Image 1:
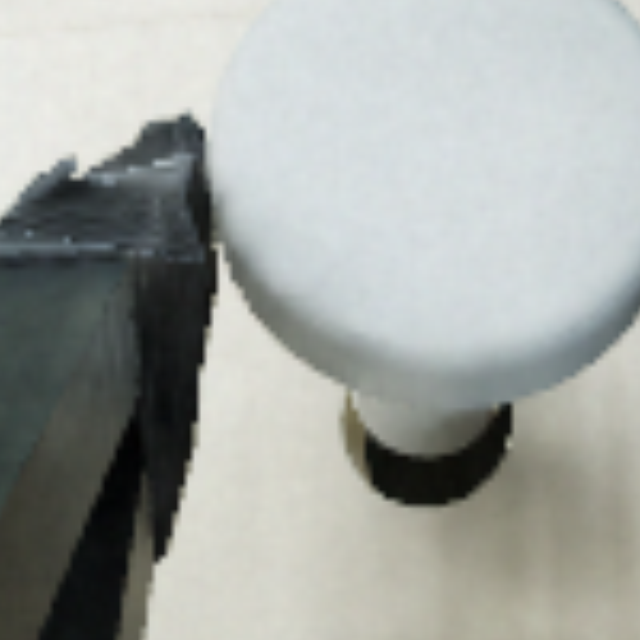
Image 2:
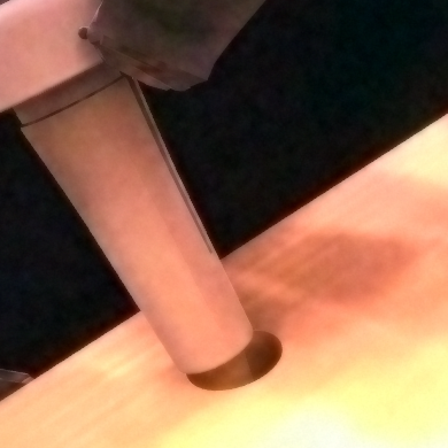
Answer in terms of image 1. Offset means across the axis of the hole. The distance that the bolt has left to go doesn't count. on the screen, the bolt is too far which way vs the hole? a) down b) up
b

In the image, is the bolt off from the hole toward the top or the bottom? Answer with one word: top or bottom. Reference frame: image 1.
top

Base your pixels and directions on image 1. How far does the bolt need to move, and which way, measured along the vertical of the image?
2.4 mm toward the bottom

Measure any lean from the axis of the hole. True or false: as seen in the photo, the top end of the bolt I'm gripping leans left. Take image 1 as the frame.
False

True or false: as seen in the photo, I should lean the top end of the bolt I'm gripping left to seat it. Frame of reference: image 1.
True

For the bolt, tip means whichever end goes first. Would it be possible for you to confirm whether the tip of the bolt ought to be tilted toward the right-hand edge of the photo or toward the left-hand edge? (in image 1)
It ought to be tilted toward the right-hand edge.

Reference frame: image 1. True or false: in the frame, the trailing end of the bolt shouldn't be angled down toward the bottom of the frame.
False
